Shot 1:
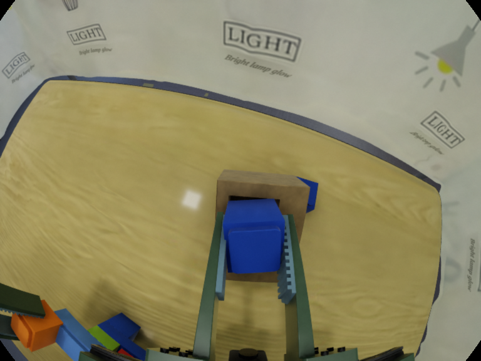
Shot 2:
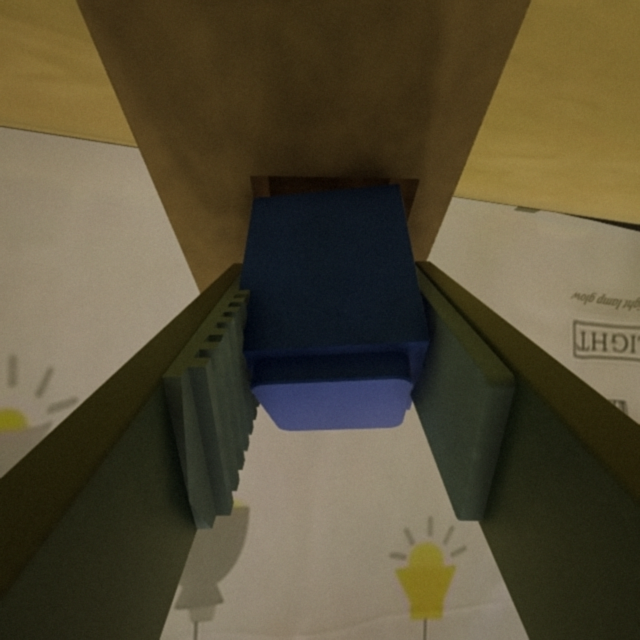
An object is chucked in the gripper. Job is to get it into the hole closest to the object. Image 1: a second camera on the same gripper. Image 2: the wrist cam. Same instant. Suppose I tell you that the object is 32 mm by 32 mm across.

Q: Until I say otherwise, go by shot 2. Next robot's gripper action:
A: Turn the object 8.0° clockwise, as seen from its back end. Then guide it straight in.
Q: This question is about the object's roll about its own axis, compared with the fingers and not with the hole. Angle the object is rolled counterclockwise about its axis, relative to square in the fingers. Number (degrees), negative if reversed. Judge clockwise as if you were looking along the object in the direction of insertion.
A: 5.7
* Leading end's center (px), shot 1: (252, 220)
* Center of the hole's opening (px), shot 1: (252, 221)
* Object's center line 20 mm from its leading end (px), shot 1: (253, 233)
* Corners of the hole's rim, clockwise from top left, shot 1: (228, 195), (280, 199), (273, 244), (225, 240)
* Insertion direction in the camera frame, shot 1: [0.02, -0.20, 0.98]
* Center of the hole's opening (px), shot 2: (331, 239)
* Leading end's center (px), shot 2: (331, 243)
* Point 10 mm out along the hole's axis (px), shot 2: (331, 269)
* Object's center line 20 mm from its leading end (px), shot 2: (332, 308)
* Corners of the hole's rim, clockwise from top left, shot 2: (249, 175), (420, 178), (388, 285), (267, 283)
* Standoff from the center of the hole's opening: 0.7 mm
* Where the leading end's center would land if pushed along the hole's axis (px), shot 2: (331, 241)
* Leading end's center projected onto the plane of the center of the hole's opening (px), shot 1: (252, 220)
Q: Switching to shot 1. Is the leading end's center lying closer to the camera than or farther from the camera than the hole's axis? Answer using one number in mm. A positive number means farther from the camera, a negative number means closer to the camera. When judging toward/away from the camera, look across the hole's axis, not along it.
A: -0.6
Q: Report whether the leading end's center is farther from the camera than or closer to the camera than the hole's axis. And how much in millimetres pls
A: 0.6 mm closer
